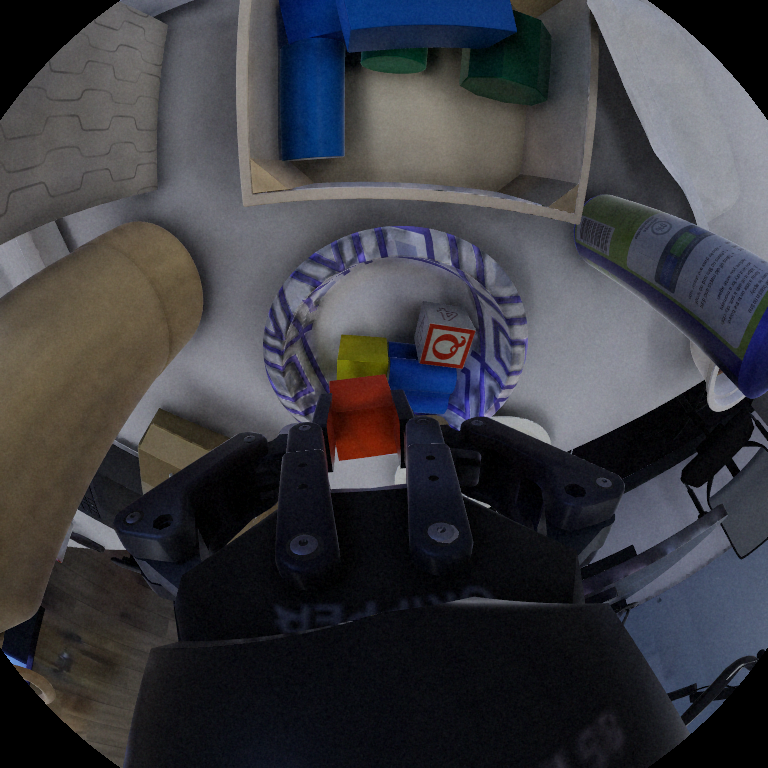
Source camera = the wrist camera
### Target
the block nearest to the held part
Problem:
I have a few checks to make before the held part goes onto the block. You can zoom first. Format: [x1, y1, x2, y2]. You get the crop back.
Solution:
[310, 320, 460, 470]
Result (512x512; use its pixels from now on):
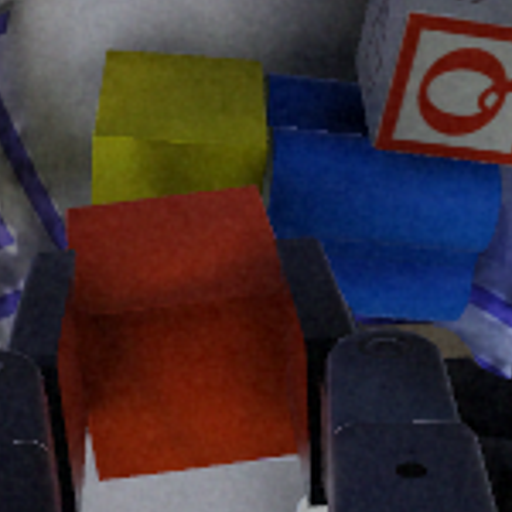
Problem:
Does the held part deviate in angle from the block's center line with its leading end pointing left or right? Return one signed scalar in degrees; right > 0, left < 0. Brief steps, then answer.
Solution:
Leading end at (170, 276)
20 mm back along its center line: (183, 353)
If it were straight, that would be at (167, 370)
The difference has a component of 15.5 px right
At about 7.1 px/mm, that's 15.5 / 7.1 = 2.2 mm
Its tail end leans asin(2.2 / 20) = 6° that way, so its leading end points left
So: -6
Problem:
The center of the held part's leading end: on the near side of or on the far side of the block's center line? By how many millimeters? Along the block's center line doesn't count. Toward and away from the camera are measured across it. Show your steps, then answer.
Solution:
Leading end at (170, 276), block at (175, 211)
Gap along the axis ≈ 19.7 mm
Pushed straight on, it lands at (172, 198)
Its miss has a component of 12.6 px to the near side
Scale that way ≈ 4.63 px/mm
Offset = 12.6 / 4.63 = 2.7 mm
So: 2.7 mm to the near side
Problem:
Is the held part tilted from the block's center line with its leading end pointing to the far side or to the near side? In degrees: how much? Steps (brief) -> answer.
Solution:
Leading end at (170, 276)
20 mm back along its center line: (183, 353)
If it were straight, that would be at (167, 370)
The difference has a component of 15.8 px to the near side
At about 4.89 px/mm, that's 15.8 / 4.89 = 3.2 mm
Its tail end leans asin(3.2 / 20) = 9° that way, so its leading end points to the far side
So: 9° to the far side
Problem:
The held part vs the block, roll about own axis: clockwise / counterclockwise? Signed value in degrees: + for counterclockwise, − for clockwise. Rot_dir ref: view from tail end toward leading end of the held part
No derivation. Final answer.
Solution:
8
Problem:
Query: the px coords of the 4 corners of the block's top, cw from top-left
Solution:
(91, 135), (269, 147), (250, 279), (88, 270)
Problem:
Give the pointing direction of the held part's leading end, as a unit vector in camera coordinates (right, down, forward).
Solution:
[-0.16, -0.49, 0.86]
